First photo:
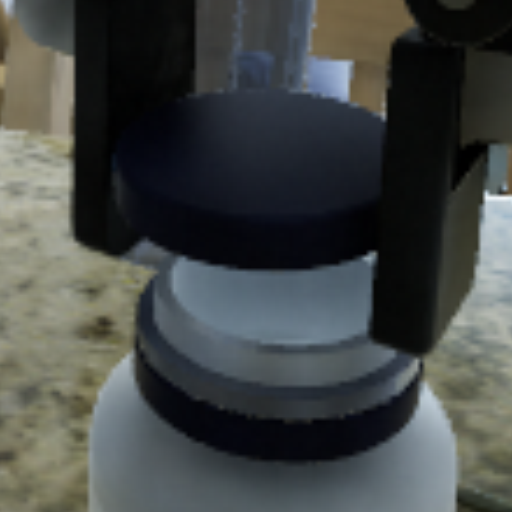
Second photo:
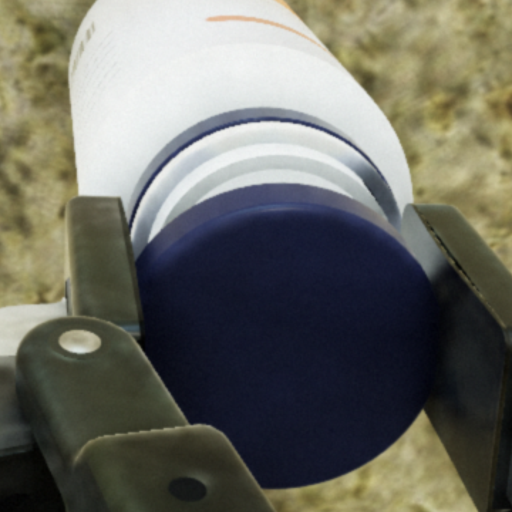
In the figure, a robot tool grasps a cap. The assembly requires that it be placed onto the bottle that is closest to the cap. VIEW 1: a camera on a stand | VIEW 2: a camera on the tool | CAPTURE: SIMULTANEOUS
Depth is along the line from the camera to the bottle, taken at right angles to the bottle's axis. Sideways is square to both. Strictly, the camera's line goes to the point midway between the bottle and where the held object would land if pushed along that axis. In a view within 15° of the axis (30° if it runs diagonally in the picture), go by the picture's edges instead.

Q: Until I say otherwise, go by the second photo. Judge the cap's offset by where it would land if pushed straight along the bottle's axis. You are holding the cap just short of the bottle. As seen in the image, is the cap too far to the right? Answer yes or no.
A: No

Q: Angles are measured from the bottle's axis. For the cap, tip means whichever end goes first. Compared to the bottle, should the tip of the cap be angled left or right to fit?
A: Left.

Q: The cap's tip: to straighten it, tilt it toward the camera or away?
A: Away, by 4°.

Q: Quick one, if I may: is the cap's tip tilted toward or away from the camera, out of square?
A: Toward
